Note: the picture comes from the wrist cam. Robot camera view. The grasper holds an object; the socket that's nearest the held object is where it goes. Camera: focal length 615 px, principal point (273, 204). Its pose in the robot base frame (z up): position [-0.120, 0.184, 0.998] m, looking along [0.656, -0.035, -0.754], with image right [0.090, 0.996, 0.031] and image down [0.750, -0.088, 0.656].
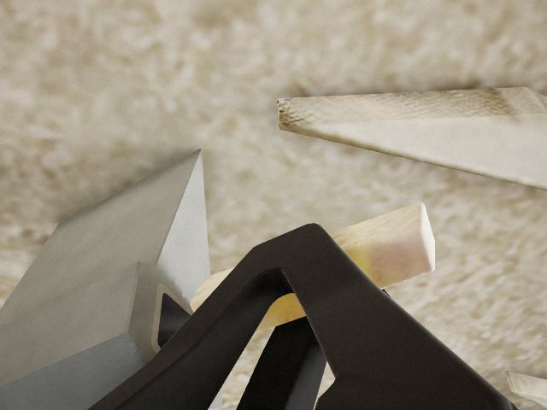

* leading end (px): (207, 312)
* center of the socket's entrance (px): (182, 335)
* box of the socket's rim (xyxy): [155, 290, 204, 381]
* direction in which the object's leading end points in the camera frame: [-0.85, 0.35, 0.40]
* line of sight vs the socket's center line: 59°
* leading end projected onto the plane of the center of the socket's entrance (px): (186, 321)
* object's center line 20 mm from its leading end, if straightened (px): (295, 275)
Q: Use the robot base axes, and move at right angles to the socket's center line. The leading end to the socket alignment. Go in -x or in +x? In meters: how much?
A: -x, 0.0008 m
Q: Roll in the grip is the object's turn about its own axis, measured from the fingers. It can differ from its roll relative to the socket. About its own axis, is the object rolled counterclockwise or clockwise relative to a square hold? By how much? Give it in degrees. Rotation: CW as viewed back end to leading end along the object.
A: clockwise, 10°
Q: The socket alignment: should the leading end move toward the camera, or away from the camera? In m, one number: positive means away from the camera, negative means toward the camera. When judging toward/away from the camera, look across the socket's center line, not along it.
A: -0.0034
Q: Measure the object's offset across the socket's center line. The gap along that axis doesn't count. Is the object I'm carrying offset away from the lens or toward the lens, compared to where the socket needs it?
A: It's offset away from the lens.
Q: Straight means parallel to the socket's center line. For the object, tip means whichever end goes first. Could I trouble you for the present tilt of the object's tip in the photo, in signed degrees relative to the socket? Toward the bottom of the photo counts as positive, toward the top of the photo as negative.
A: -3°
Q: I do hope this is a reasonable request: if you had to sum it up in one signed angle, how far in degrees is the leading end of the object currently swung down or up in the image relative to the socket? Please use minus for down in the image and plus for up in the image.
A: +3°
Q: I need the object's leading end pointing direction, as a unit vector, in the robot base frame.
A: [0.45, -0.89, -0.10]
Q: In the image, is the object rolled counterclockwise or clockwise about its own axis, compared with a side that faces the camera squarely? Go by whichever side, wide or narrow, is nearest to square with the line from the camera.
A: counterclockwise
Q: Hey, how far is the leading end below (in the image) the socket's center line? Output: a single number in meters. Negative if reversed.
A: -0.0022
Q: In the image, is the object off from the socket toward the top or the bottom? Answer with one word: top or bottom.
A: top
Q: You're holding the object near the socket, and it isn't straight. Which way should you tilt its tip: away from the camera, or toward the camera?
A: toward
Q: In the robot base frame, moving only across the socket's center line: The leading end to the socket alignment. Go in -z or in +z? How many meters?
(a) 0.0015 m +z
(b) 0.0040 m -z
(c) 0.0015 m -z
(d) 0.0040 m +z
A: d
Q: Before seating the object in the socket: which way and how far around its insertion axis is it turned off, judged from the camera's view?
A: clockwise 21°
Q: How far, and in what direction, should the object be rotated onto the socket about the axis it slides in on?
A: 21 degrees counterclockwise
